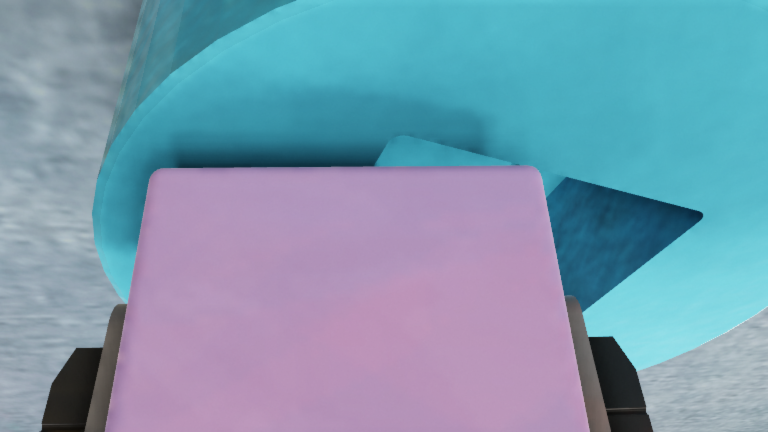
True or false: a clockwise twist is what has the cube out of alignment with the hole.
False
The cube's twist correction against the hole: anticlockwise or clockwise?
The twist correction is clockwise.
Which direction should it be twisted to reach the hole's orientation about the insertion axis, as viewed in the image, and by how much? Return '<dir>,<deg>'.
clockwise,21
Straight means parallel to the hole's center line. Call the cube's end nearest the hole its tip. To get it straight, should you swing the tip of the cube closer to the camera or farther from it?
farther
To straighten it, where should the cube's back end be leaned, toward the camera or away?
It should be leaned toward the camera.
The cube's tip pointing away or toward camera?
toward
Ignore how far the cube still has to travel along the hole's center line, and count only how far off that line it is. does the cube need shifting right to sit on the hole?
yes
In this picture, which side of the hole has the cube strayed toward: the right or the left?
It has strayed toward the left.
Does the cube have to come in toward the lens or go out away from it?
out
